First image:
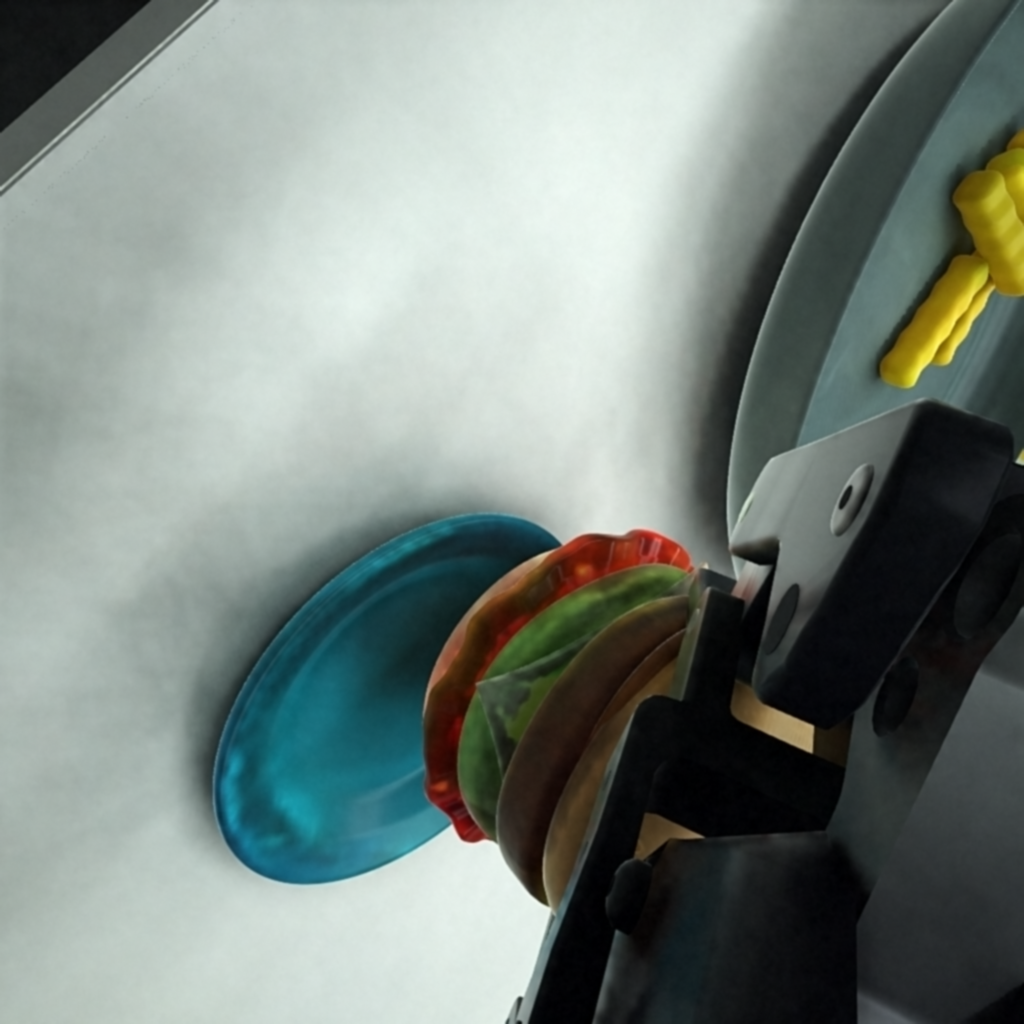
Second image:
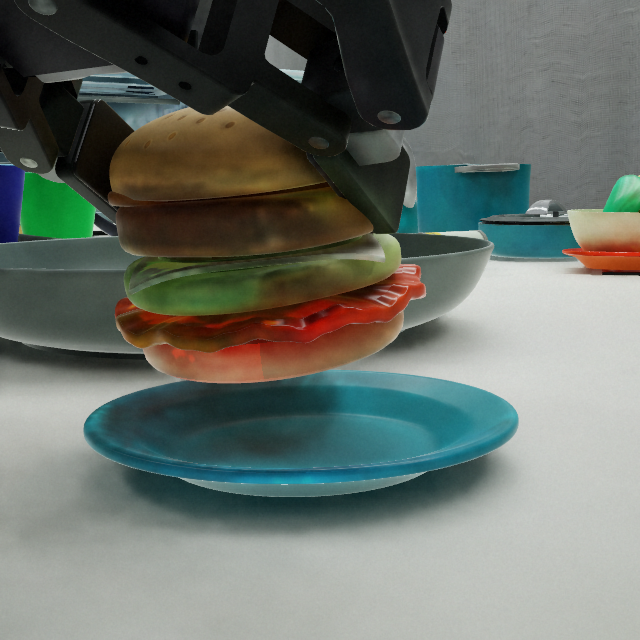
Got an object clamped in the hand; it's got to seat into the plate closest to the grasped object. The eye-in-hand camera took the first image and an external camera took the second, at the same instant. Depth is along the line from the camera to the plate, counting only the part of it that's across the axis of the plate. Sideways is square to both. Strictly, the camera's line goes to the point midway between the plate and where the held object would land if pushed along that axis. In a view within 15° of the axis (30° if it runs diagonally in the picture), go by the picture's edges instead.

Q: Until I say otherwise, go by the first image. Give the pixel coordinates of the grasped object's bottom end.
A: [537, 664]

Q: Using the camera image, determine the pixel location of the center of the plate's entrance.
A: [431, 708]

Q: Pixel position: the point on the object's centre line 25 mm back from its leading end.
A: [607, 726]

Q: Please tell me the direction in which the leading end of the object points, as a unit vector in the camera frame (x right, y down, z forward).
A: [-0.58, -0.38, 0.72]

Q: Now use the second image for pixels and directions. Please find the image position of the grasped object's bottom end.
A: [273, 350]

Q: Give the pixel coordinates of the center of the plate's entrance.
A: [301, 409]

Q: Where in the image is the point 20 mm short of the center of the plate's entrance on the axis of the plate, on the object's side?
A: [299, 324]

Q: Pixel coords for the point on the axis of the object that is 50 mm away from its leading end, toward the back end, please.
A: [250, 154]

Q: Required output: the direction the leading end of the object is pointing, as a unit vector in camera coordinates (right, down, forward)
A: [0.10, 0.97, 0.22]

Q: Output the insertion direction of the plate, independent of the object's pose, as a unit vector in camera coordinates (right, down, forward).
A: [0.02, 0.99, 0.14]

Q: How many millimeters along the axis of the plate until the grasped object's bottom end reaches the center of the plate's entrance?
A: 10.1 mm

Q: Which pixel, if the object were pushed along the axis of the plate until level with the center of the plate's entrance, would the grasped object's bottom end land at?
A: [274, 388]

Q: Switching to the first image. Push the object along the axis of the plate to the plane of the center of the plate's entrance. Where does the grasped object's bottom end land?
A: [509, 641]

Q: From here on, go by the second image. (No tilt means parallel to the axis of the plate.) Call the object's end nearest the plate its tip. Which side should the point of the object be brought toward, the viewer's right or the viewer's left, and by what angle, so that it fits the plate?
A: The viewer's left, 5°

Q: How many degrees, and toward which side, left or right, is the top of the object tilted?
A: 5 degrees, left

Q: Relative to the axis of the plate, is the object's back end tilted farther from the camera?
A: No

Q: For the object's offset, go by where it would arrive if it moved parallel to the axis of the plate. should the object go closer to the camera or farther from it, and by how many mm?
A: closer to the camera, 24.1 mm

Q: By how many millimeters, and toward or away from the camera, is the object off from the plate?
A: 24.1 mm away from the camera.

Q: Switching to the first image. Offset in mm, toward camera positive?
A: -5.6 mm

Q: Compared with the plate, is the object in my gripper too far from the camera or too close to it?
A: It's too far from the camera.
